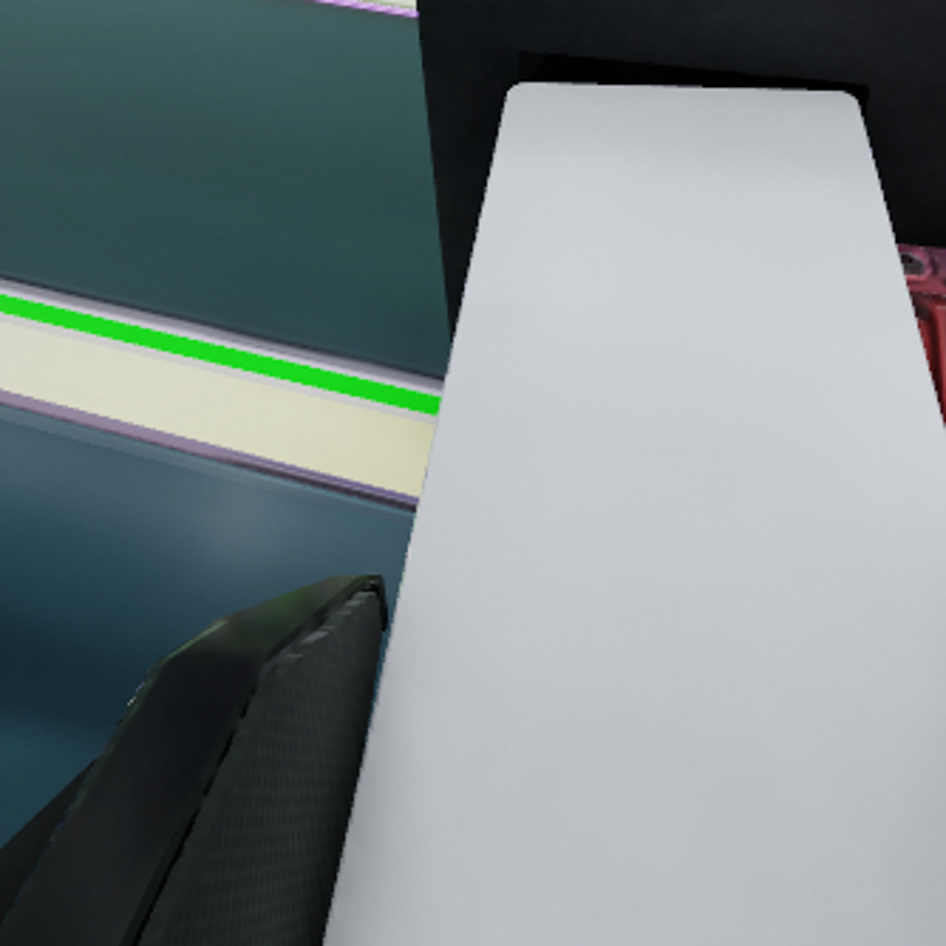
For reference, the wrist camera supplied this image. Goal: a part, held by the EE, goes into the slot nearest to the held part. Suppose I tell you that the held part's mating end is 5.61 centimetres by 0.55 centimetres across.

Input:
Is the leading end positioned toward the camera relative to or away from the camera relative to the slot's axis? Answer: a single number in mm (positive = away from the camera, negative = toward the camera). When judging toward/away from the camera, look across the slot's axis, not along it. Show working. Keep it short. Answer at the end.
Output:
Leading end at (683, 100), slot at (690, 91)
Gap along the axis ≈ 6.0 mm
Pushed straight in, it lands at (687, 86)
Its miss has a component of 3.9 px toward the camera
Scale that way ≈ 5.78 px/mm
Offset = 3.9 / 5.78 = 0.7 mm
So: -0.7

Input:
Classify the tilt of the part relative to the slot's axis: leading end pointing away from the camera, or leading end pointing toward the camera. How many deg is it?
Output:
toward, 2°

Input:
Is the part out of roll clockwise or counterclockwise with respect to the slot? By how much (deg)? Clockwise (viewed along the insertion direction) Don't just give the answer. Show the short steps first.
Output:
Across its leading end, its midline runs from (516, 95) to (848, 104)
Matched to the slot, that would run from (516, 94) to (848, 105)
So it's rolled about 0°
So: 0°

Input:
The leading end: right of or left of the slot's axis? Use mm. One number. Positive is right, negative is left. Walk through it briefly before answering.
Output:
Leading end at (683, 100), slot at (690, 91)
Gap along the axis ≈ 6.0 mm
Pushed straight in, it lands at (687, 86)
Its miss has a component of 4.6 px left
Scale that way ≈ 6.01 px/mm
Offset = 4.6 / 6.01 = 0.8 mm
So: -0.8

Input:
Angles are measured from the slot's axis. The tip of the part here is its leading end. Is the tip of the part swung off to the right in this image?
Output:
No.

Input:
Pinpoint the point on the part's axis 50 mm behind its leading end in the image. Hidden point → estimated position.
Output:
(687, 276)

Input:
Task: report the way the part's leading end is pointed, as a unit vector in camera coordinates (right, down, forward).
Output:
[-0.01, -0.69, 0.72]

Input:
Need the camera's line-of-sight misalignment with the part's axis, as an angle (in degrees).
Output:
26°

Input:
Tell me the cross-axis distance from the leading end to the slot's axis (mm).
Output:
1.0 mm
